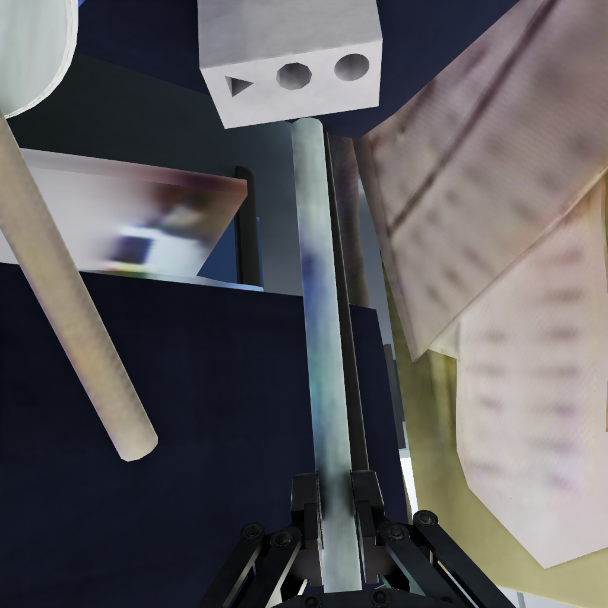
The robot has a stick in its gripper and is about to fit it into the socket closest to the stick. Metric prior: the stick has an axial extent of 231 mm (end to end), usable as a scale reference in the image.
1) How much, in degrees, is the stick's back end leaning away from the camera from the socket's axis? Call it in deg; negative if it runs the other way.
7

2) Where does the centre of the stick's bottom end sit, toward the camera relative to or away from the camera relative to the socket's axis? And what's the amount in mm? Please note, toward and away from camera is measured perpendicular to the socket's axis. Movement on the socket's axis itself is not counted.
Away, 5 mm

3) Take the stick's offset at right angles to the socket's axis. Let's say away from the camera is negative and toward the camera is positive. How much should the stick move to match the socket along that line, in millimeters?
+5 mm

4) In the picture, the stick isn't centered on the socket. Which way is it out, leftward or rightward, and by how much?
Rightward, 3 mm

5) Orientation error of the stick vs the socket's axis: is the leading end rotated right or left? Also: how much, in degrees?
Right, 1°

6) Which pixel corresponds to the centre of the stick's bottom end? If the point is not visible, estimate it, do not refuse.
(306, 126)

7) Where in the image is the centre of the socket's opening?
(293, 76)

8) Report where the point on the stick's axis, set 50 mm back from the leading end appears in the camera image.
(315, 242)

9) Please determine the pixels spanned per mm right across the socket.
2.4

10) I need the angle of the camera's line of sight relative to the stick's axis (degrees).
59°

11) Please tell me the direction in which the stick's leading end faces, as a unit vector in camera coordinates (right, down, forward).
[-0.07, -0.98, 0.18]

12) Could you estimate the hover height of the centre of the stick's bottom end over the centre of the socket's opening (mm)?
21 mm

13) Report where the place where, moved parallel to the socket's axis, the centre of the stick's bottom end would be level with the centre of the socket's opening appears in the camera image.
(302, 83)
